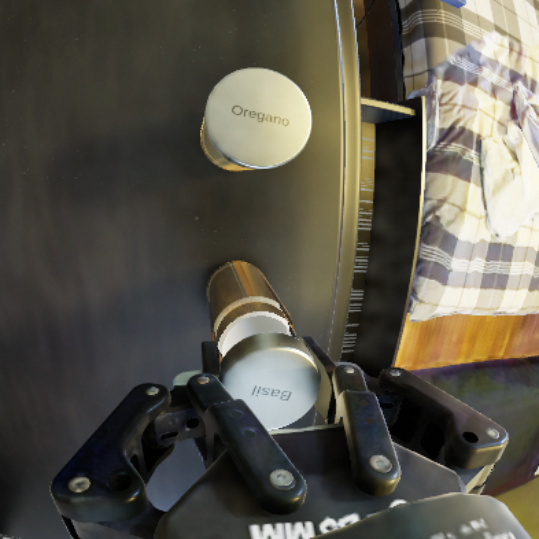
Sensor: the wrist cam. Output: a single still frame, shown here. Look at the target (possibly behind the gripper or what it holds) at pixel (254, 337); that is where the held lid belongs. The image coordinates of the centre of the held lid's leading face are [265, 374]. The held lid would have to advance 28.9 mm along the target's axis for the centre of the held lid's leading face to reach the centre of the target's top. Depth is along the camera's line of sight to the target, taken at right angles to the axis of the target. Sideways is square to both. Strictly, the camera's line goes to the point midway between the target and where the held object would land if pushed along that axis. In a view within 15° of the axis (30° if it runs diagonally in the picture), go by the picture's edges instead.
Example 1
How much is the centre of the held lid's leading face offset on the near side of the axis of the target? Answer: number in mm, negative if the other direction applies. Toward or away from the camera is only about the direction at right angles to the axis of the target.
-4.0
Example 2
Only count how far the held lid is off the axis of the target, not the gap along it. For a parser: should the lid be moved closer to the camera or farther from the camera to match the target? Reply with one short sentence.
It should be moved closer to the camera.
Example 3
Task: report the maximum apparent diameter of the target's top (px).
82 px
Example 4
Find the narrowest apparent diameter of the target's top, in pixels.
71 px
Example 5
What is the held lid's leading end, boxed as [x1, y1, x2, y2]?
[217, 331, 312, 412]
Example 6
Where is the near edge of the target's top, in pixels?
[240, 301]
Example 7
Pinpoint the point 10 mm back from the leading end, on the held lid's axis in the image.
[270, 388]
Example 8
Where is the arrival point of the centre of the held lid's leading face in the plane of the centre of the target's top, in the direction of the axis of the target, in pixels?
[255, 344]
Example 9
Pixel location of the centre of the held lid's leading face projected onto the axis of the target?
[264, 367]
